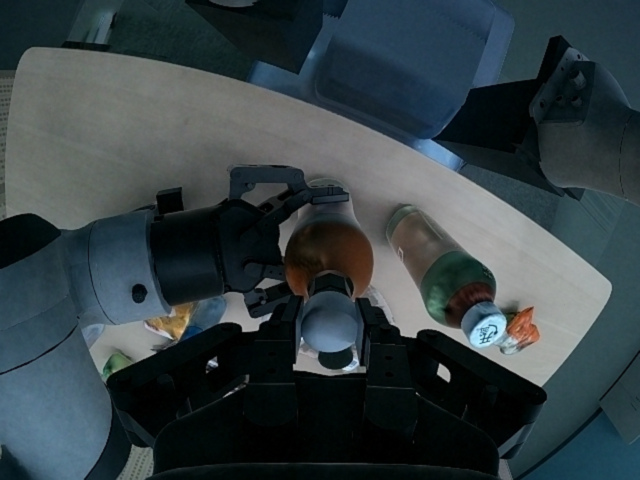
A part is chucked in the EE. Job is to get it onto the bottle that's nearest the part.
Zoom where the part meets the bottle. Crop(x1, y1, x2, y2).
crop(270, 260, 370, 360)
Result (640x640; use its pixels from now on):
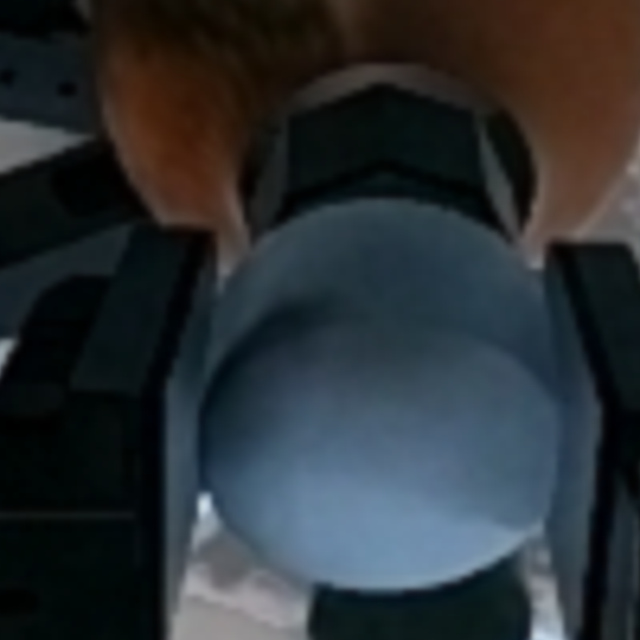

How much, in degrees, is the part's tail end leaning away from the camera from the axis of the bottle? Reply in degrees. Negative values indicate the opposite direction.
0.1

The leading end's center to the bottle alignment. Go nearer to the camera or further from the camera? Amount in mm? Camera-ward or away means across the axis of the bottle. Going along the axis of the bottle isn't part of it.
3 mm nearer

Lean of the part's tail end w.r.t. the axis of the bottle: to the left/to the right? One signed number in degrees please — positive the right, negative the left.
-2.2

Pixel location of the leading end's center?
(382, 336)

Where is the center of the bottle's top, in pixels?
(386, 275)

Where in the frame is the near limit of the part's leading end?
(374, 193)

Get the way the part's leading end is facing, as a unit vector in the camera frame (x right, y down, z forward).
[0.04, -0.38, 0.92]

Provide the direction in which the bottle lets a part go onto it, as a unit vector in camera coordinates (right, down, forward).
[0.00, -0.38, 0.93]

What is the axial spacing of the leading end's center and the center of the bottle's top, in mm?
5

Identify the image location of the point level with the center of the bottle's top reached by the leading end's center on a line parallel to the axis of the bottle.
(380, 302)

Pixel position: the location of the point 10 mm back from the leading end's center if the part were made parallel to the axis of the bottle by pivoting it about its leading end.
(386, 409)

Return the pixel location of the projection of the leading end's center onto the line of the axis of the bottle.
(389, 309)
